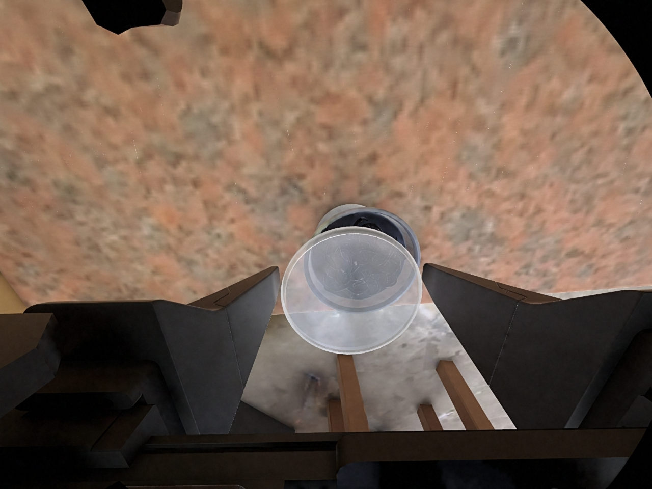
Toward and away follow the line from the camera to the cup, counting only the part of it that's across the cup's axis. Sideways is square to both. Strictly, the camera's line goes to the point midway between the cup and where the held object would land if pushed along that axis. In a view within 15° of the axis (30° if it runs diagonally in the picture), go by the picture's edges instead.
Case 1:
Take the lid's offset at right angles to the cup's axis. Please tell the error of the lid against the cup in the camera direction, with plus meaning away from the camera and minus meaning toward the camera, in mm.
+5 mm
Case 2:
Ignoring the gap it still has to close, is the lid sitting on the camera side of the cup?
No
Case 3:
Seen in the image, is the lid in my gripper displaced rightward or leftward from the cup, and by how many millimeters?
Leftward, 13 mm
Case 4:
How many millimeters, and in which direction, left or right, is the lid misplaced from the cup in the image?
13 mm, left
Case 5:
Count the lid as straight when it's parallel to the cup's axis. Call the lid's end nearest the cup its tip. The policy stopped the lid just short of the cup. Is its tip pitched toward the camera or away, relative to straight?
Its tip is pitched away from the camera.
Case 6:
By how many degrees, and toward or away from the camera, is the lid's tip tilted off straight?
4.1 degrees, away from the camera.
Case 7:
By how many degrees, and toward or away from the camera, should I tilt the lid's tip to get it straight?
4.1 degrees, toward the camera.
